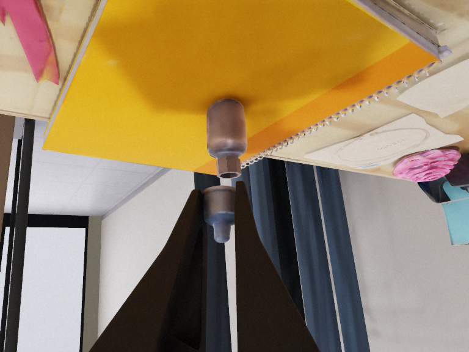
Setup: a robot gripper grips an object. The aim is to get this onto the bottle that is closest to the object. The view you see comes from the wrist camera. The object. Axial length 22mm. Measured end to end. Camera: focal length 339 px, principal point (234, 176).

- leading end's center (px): (220, 193)
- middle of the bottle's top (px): (229, 175)
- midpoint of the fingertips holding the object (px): (220, 192)
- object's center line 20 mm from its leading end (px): (221, 236)
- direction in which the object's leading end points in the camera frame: [-0.04, -0.87, 0.49]
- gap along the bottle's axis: 15.0 mm
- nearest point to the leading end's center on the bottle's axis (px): (231, 203)
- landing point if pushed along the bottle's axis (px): (218, 161)
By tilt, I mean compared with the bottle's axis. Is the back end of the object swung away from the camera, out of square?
No
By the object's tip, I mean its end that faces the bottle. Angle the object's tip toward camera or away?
toward
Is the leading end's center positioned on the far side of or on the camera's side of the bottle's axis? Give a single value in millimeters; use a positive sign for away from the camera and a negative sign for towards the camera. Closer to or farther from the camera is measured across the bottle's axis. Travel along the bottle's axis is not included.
-22.3
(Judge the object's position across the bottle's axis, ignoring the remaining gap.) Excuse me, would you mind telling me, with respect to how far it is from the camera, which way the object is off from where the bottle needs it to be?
Too near the camera
